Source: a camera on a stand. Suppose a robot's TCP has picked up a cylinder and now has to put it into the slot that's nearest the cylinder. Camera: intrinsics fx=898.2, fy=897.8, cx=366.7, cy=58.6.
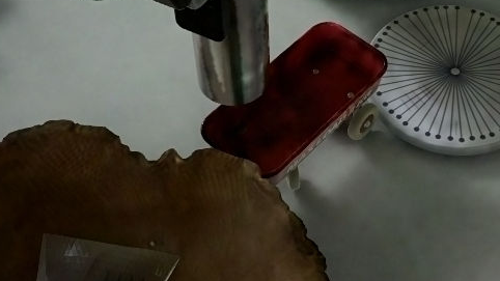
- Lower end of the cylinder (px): (234, 77)
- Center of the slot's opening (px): (297, 93)
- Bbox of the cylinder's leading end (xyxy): [197, 50, 270, 106]
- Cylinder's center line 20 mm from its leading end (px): (231, 48)
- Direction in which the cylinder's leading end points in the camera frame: [-0.07, 0.64, 0.77]
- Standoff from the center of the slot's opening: 38 mm
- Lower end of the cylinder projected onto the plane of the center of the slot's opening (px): (240, 126)
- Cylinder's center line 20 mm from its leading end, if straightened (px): (230, 49)
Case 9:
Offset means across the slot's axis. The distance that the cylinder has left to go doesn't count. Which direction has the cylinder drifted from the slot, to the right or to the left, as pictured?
It has drifted to the left.
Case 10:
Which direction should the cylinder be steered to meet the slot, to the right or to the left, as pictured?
It should be steered to the right.
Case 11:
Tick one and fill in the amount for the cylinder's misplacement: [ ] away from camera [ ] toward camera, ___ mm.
Toward camera, 17 mm
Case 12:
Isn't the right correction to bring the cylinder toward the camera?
No
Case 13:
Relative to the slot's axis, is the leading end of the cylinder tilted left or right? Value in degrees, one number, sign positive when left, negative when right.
2
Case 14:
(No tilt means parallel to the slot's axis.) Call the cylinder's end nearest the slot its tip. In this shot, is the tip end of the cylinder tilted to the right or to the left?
It's tilted to the left.
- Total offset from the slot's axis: 33 mm
